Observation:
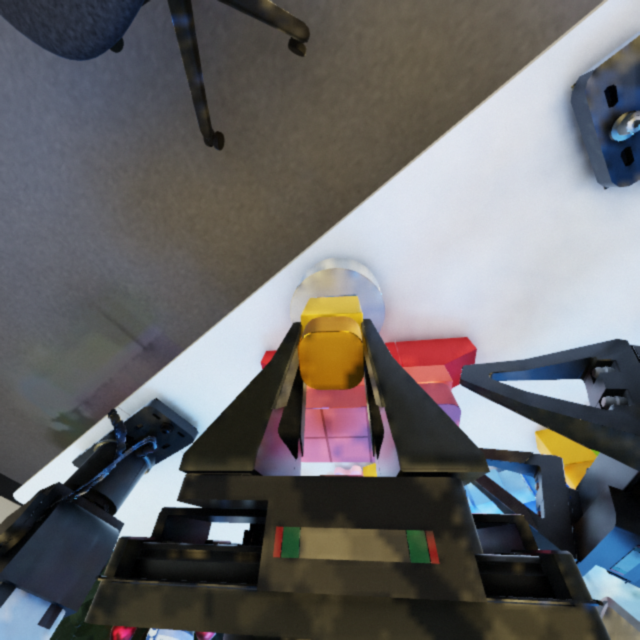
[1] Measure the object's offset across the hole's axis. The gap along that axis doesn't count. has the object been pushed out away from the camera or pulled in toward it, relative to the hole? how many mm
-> pulled in toward the camera, 11 mm
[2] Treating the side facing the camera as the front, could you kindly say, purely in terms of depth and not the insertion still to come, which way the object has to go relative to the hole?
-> Toward the back
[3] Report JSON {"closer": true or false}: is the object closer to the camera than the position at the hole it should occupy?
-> {"closer": true}
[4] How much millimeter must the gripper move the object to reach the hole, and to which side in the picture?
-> 1 mm to the right
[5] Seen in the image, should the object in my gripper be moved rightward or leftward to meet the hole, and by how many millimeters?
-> Rightward, 1 mm
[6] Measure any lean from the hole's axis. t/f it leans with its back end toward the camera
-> true
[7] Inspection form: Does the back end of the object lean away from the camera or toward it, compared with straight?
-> The back end leans 9° toward the camera.
